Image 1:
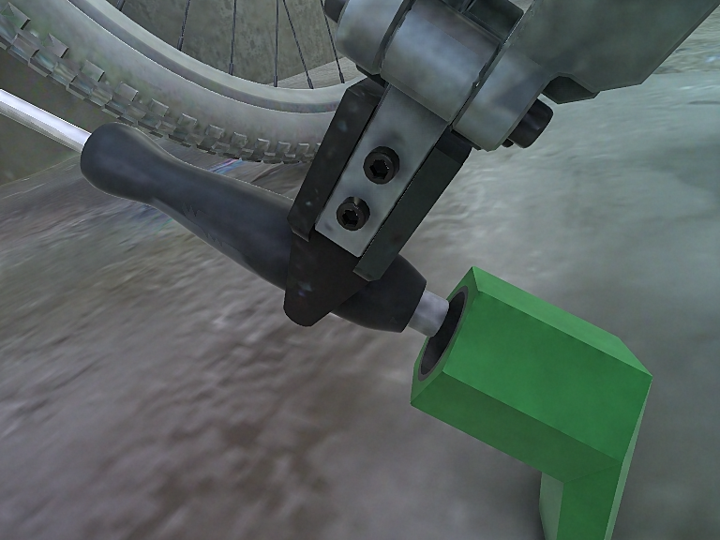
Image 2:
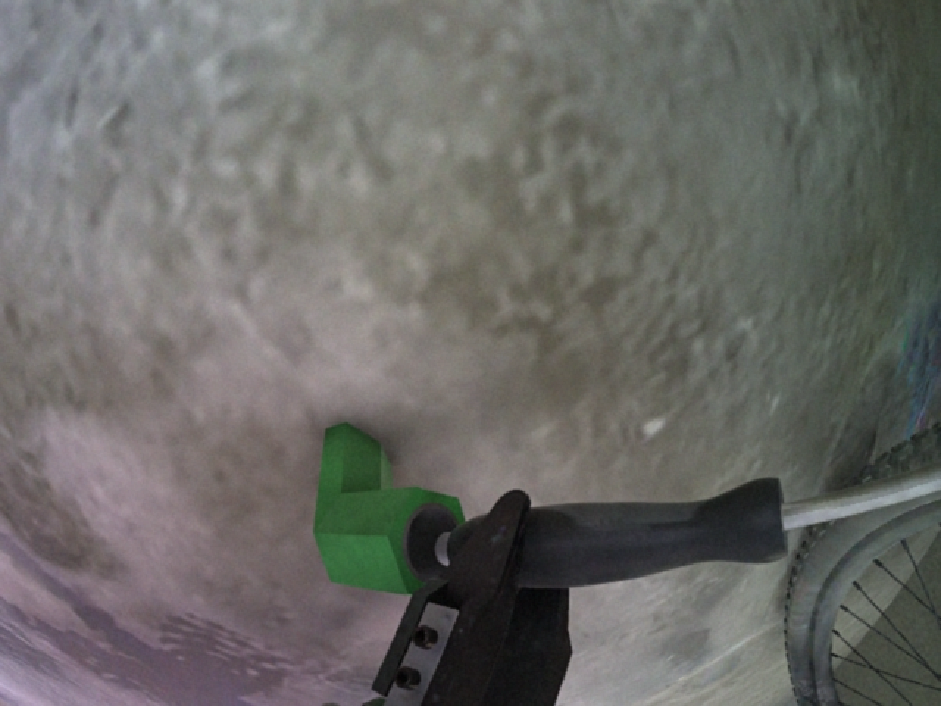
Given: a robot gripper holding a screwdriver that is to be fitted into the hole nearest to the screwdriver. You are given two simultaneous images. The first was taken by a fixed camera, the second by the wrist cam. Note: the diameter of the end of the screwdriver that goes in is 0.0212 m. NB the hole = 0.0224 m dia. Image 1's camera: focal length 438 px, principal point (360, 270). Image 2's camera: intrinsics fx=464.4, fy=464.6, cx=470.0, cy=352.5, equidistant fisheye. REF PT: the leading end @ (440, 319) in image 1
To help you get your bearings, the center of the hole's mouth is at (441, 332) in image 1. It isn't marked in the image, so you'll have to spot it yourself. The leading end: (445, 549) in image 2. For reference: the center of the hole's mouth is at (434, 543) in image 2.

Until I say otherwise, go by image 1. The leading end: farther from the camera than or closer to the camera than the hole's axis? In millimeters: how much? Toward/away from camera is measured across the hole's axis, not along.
3.0 mm farther

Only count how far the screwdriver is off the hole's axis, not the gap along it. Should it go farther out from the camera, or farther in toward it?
Farther in toward the camera, 3.0 mm.

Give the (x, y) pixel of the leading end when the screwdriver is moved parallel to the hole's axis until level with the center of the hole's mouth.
(444, 321)

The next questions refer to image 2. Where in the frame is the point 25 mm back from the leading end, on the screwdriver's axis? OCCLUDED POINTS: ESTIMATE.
(511, 548)

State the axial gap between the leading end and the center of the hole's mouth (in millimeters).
1.2

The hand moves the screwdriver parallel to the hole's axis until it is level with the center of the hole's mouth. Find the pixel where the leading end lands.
(442, 549)

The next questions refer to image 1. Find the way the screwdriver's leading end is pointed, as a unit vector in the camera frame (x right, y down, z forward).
[0.90, 0.44, -0.03]

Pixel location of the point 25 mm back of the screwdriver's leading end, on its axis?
(351, 275)

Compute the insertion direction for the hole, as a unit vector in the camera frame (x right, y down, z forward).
[0.89, 0.45, -0.02]

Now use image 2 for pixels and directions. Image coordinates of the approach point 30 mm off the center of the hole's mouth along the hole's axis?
(515, 542)

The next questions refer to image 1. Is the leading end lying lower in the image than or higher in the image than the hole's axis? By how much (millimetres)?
2.6 mm higher

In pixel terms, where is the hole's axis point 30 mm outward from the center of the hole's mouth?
(332, 277)

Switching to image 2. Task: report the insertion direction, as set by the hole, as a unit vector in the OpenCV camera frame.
[-0.75, 0.27, 0.60]

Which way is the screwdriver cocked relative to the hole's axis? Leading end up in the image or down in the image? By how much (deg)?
0.2° down

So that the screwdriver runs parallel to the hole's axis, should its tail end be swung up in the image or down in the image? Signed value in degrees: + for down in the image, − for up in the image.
0.2
